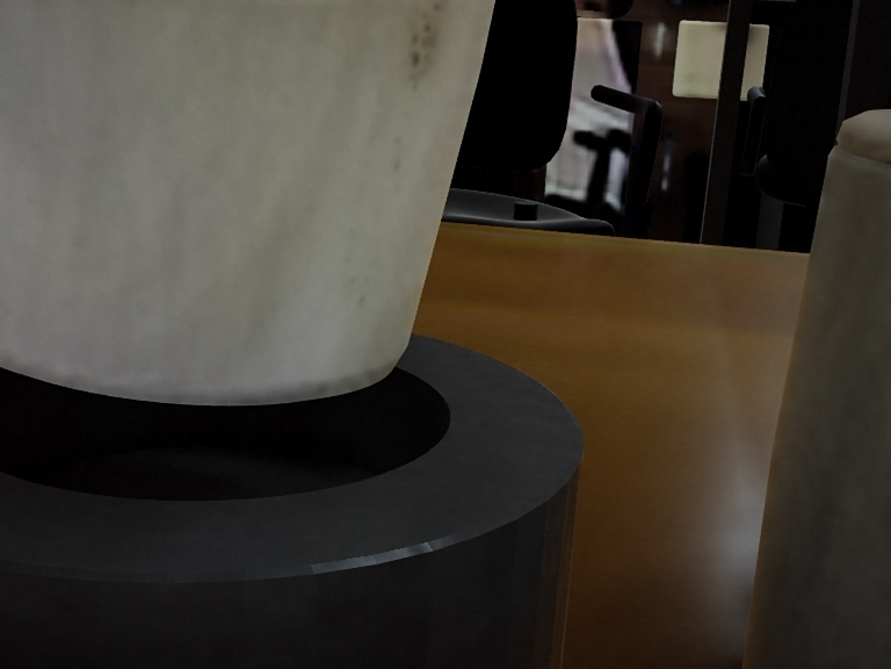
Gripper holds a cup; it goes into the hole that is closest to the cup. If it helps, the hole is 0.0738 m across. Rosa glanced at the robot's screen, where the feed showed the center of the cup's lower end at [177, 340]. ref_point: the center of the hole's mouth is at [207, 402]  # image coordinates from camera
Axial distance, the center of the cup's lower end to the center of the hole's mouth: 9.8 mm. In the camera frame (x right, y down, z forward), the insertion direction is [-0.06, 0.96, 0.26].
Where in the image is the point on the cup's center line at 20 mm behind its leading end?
[190, 208]

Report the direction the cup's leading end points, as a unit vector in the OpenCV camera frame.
[-0.15, 0.96, 0.24]

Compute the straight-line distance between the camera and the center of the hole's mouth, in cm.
18.1 cm

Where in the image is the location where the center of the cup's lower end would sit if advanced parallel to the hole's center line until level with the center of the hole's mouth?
[176, 403]

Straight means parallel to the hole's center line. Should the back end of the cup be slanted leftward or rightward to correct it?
It should be slanted leftward.

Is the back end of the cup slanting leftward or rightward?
It slants rightward.

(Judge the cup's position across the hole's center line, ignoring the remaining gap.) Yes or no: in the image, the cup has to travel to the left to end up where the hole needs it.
No
